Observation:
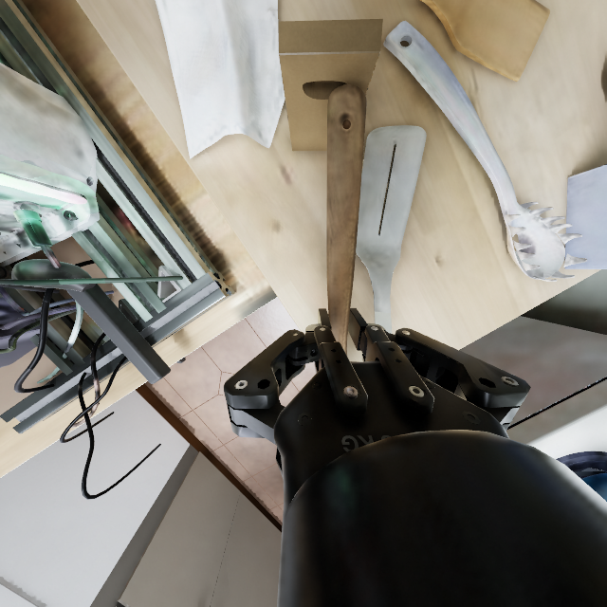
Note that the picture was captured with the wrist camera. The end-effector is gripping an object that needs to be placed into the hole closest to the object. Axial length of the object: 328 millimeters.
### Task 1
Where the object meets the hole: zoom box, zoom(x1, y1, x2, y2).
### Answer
zoom(210, 20, 430, 240)
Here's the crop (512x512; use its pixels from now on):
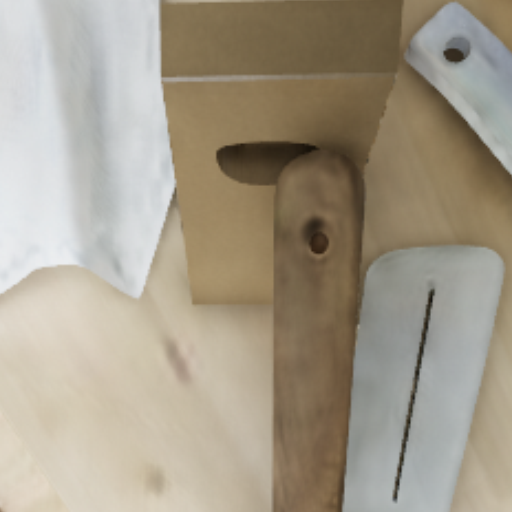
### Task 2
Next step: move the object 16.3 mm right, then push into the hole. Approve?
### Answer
No. That move goes the wrong way. Shift the object 16.3 mm left. Then push it straight in.
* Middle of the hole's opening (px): (266, 164)
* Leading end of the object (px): (319, 165)
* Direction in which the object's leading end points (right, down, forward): [0.00, -0.98, -0.18]
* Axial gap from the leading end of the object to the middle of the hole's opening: 2.2 mm
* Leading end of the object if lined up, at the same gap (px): (266, 172)
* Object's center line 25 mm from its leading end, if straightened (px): (315, 259)
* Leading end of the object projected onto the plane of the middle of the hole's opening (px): (319, 157)
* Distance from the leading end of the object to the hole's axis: 16.3 mm
